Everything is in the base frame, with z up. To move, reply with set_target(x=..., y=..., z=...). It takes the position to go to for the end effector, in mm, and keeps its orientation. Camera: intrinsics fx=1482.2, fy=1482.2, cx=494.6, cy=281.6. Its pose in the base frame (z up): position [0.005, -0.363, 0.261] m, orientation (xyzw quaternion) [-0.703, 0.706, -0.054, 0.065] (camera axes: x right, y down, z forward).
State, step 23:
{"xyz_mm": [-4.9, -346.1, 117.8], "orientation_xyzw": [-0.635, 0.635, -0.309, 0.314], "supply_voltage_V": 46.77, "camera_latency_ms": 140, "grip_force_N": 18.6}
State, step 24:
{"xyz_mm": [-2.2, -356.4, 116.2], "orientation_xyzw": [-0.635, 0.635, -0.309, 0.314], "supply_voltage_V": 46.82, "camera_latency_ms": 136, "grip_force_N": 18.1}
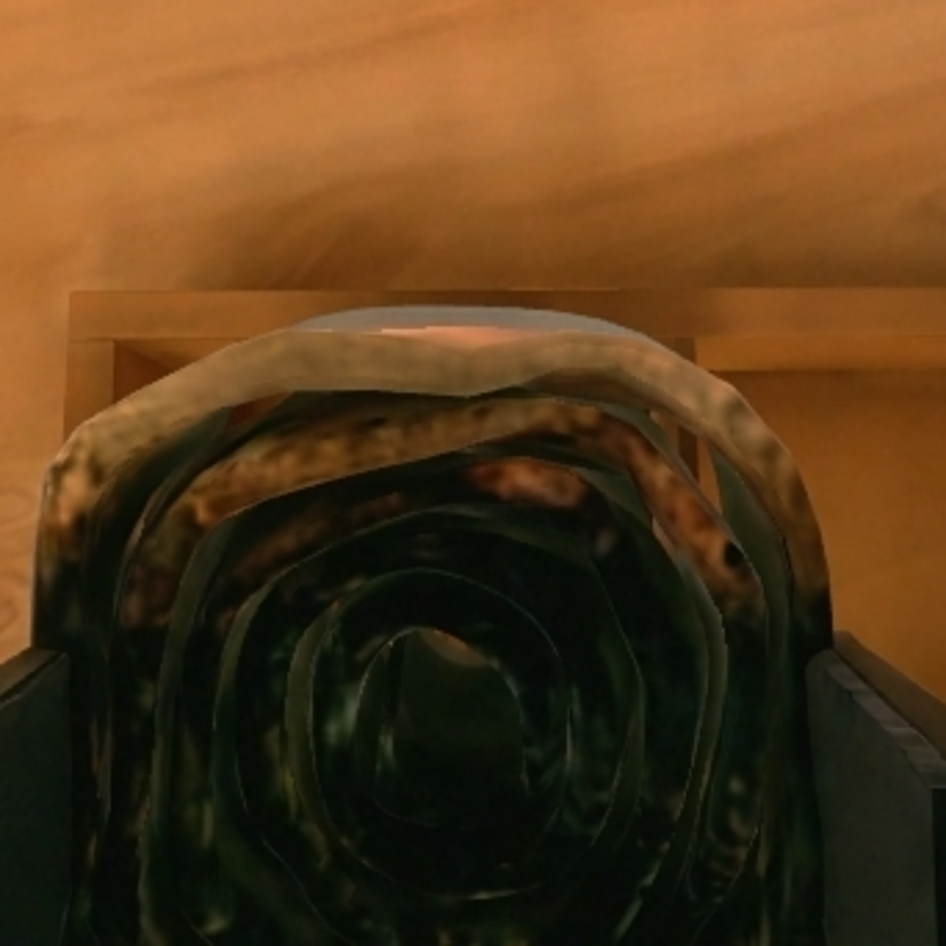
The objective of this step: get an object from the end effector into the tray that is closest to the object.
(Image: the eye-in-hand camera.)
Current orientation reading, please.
[-0.635, 0.635, -0.309, 0.314]
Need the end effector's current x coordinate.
-2.2
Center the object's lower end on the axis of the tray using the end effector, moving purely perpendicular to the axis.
set_target(x=-5.8, y=-345.3, z=116.2)
